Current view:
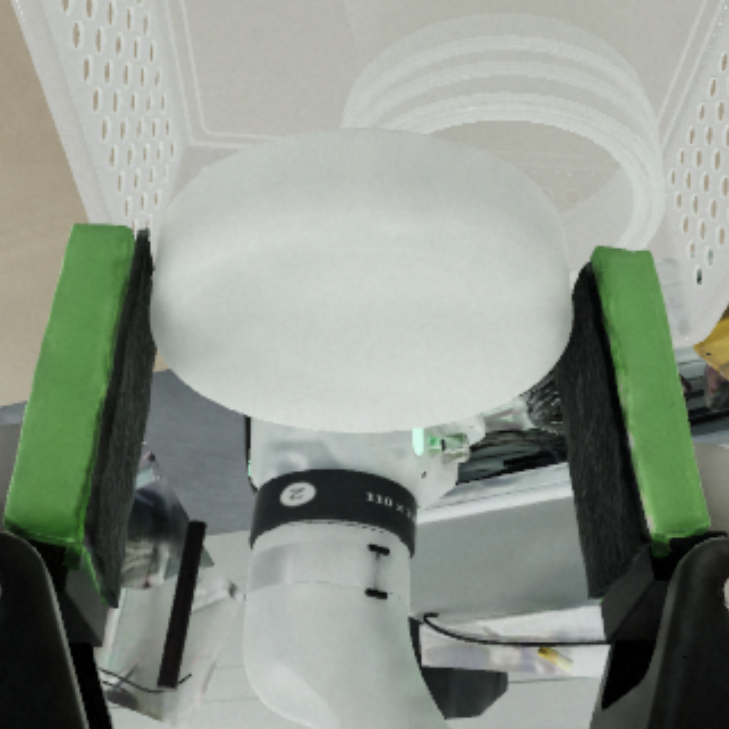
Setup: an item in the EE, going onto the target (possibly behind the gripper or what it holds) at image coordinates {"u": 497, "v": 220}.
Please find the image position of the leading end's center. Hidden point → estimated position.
[364, 257]
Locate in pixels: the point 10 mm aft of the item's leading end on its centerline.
[364, 323]
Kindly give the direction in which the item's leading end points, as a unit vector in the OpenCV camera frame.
[-0.03, -0.84, 0.54]
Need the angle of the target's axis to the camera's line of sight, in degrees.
52
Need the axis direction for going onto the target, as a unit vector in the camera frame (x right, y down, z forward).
[0.02, -0.82, 0.57]
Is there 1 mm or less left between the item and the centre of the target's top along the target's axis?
No
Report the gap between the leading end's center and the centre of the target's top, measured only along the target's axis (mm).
6.7
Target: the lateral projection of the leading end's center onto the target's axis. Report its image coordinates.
[498, 260]
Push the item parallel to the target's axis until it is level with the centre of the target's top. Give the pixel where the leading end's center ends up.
[367, 218]
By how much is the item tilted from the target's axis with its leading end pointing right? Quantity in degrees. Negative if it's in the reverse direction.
-3
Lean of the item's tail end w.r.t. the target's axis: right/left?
Right
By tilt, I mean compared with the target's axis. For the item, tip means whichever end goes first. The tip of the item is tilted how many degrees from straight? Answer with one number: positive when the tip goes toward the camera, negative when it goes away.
+2°
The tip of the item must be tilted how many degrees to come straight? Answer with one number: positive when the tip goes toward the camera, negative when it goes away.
-2°
